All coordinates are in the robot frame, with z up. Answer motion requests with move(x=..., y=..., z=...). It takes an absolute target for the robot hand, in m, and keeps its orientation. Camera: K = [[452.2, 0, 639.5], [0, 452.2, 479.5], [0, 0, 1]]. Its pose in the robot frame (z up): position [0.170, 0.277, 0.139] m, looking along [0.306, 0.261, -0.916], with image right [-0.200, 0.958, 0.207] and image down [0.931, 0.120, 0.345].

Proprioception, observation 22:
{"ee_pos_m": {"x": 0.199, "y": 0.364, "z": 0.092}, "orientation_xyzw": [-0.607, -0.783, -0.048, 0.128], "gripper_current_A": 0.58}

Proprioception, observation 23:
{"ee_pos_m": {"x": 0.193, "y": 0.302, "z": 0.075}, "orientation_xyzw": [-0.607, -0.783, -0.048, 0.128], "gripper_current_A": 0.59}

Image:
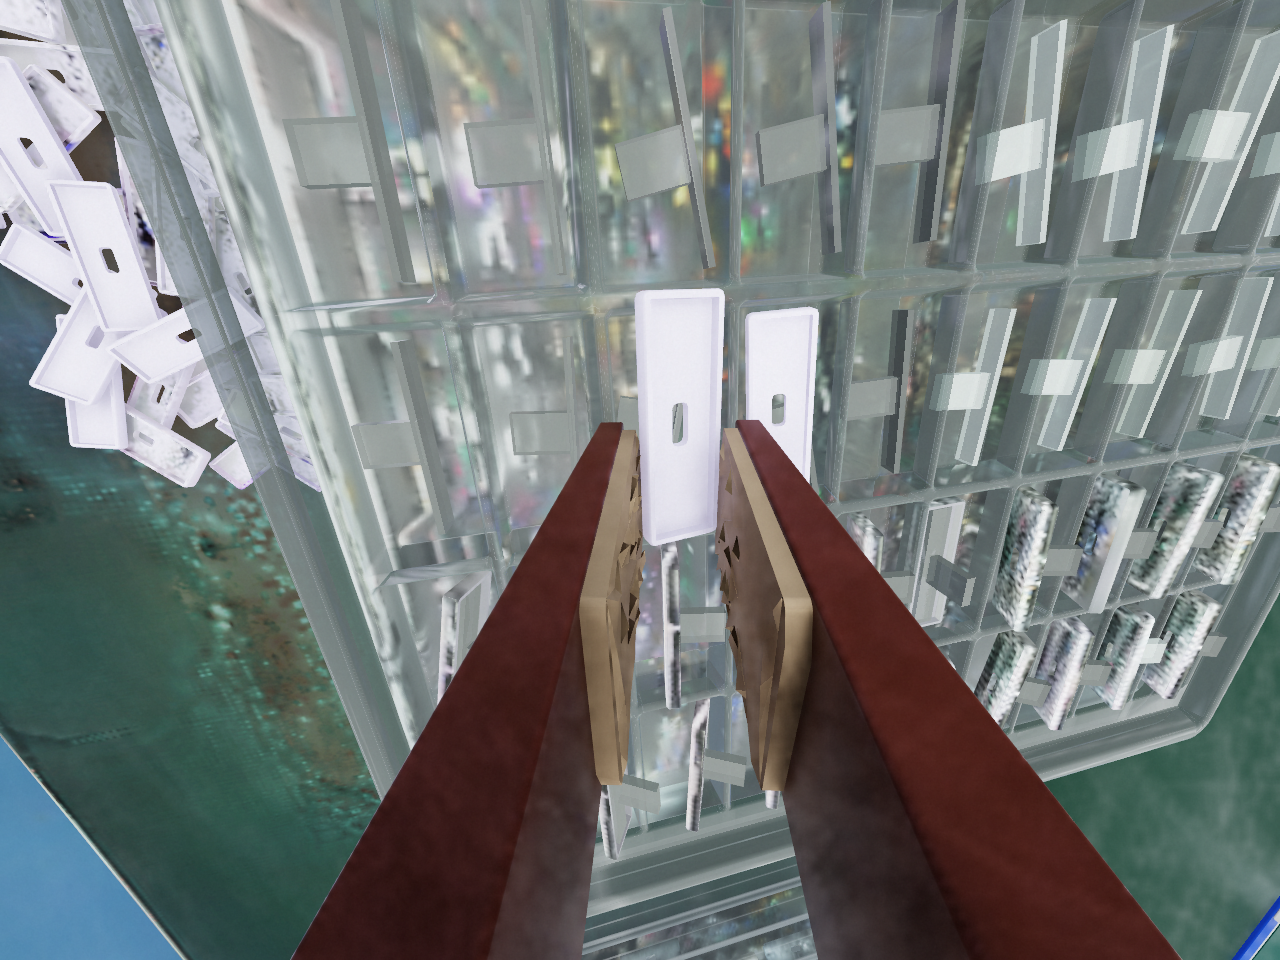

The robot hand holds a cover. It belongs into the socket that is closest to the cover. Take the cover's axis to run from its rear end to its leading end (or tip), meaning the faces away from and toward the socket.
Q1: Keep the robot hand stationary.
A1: move(x=0.193, y=0.302, z=0.075)
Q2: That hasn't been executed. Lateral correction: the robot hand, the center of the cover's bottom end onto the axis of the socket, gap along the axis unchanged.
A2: move(x=0.196, y=0.306, z=0.075)
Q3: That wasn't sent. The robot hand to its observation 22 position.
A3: move(x=0.199, y=0.364, z=0.092)
